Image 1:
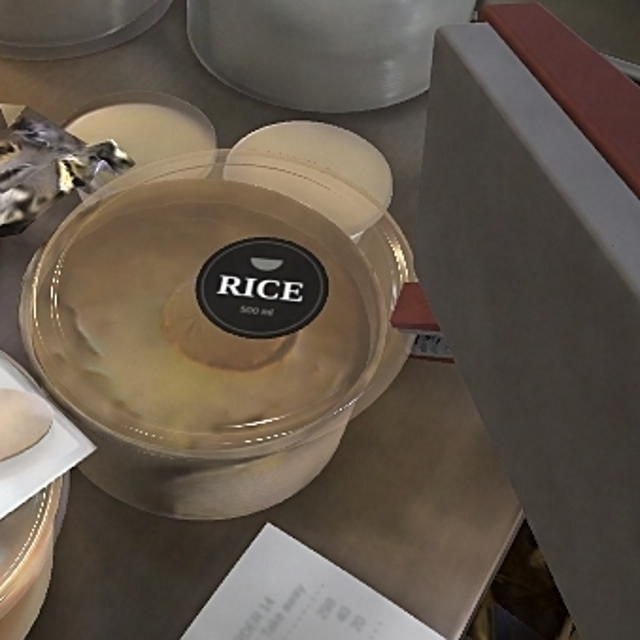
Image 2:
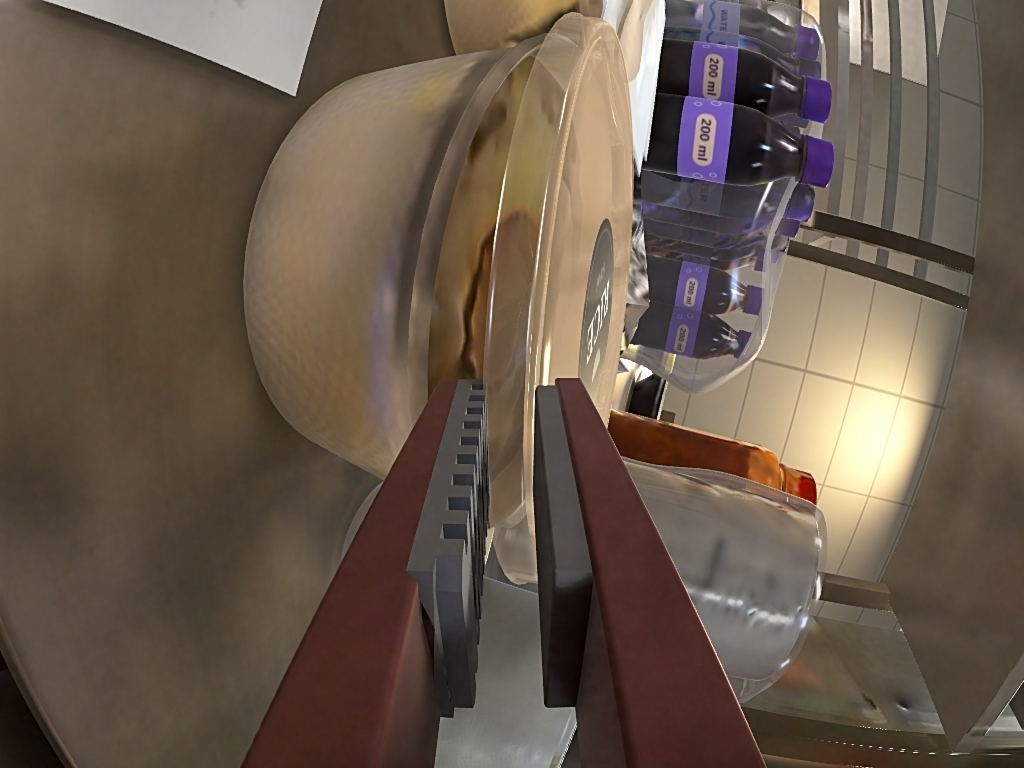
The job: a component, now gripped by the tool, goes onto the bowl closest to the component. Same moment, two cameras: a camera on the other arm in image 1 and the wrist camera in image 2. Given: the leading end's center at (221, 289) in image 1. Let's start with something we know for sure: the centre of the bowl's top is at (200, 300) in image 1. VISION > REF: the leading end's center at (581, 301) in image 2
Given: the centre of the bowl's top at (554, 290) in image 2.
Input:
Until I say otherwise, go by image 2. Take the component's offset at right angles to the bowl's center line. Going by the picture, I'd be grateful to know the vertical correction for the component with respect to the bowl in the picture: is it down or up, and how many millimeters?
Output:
Up, 1.7 mm

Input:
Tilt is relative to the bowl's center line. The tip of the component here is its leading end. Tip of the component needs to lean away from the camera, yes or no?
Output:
Yes

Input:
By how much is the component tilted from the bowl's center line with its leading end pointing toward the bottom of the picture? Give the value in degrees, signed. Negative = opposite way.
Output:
5

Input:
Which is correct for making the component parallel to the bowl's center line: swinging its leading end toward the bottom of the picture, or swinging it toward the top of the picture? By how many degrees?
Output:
Up, 5°

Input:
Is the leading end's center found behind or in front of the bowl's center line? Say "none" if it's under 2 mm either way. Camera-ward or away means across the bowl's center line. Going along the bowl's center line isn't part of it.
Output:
In front

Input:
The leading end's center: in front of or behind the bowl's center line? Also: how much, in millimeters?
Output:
In front, 8.5 mm

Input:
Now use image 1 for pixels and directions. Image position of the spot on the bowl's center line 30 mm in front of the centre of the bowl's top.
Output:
(201, 248)

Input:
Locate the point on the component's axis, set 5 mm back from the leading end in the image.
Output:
(220, 281)

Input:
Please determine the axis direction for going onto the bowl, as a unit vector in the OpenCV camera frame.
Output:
[0.03, 0.71, 0.70]

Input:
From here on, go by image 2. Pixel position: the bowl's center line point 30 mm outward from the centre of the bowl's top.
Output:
(655, 310)

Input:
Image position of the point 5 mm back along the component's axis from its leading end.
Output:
(599, 304)

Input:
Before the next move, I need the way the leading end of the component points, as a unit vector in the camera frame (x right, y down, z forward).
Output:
[-0.95, -0.14, 0.27]

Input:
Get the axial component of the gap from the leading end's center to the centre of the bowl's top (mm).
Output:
10.5 mm

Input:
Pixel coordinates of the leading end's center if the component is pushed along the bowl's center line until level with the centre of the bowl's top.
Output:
(545, 295)

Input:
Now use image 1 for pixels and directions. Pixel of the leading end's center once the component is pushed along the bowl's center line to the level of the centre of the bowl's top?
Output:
(220, 307)
